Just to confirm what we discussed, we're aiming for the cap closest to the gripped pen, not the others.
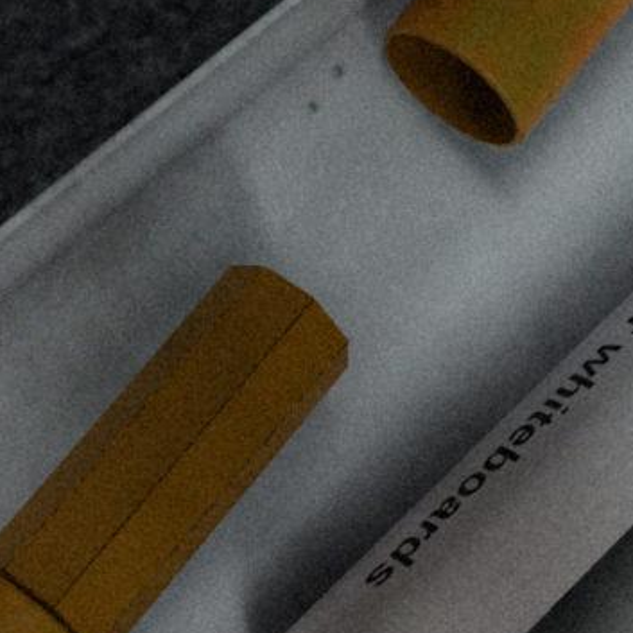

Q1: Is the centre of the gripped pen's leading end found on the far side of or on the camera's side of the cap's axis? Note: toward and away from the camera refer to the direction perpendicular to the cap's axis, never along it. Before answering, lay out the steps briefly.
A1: Leading end at x=289, y=316, cap at x=451, y=90
Gap along the axis ≈ 27.1 mm
Pushed straight in, it lands at x=475, y=93
Its miss has a component of 13.2 px towards the camera
Scale that way ≈ 3.94 px/mm
Offset = 13.2 / 3.94 = 3.4 mm
So: camera's side
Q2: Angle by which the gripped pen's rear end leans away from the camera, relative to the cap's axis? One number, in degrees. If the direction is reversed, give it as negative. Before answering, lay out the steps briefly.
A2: If it were straight, the gripped pen would be seen about 77° from end-on
It's seen about 68° from end-on
Its rear end leans 77 - 68 = 9° towards the camera, so its leading end points away from the camera
So: -9
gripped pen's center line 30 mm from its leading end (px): x=77, y=567
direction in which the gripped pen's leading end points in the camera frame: [0.63, -0.72, 0.29]
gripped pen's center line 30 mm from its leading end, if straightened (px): x=73, y=574
